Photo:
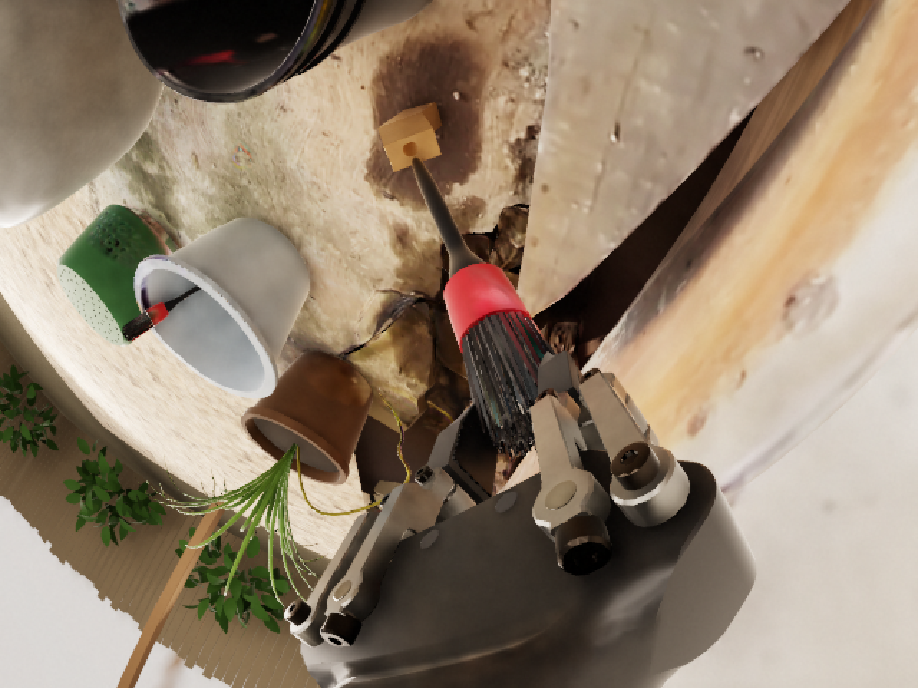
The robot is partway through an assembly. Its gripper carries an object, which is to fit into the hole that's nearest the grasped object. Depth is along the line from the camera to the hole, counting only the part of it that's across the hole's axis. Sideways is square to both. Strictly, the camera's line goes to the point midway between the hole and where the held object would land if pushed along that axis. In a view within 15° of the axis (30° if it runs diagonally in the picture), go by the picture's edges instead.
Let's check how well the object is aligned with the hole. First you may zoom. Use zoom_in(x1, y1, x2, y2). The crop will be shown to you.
zoom_in(350, 50, 500, 200)
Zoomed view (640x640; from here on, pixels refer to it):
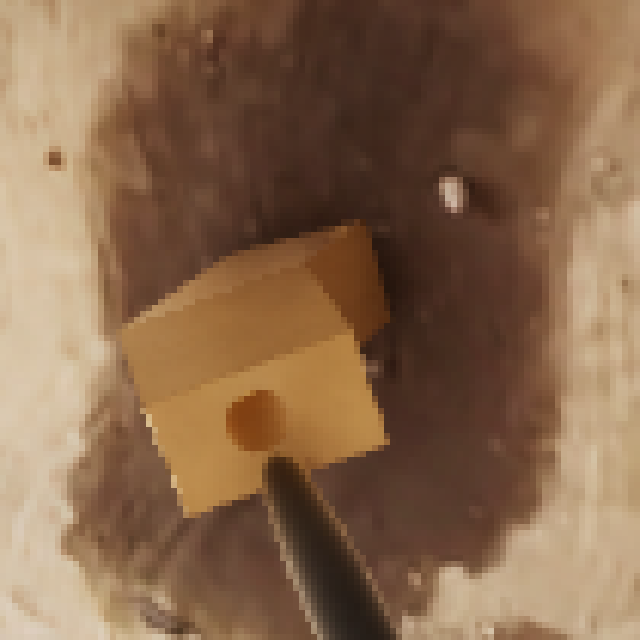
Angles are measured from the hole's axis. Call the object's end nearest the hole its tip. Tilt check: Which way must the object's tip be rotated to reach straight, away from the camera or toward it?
The tip must be rotated 4° away from the camera.
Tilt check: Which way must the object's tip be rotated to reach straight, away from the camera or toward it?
The tip must be rotated 4° away from the camera.
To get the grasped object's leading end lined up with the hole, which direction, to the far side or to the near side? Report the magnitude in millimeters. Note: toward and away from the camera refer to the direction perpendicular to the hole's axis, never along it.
Near side, 7 mm
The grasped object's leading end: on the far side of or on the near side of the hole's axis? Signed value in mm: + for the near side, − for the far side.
-7
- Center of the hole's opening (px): (258, 421)
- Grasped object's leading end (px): (276, 464)
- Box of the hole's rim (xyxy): [225, 390, 291, 451]
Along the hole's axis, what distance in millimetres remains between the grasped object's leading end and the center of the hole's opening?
Can't tell exactly from this far: roughly 0 to 25 mm. A closer look would help.
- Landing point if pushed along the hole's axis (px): (273, 457)
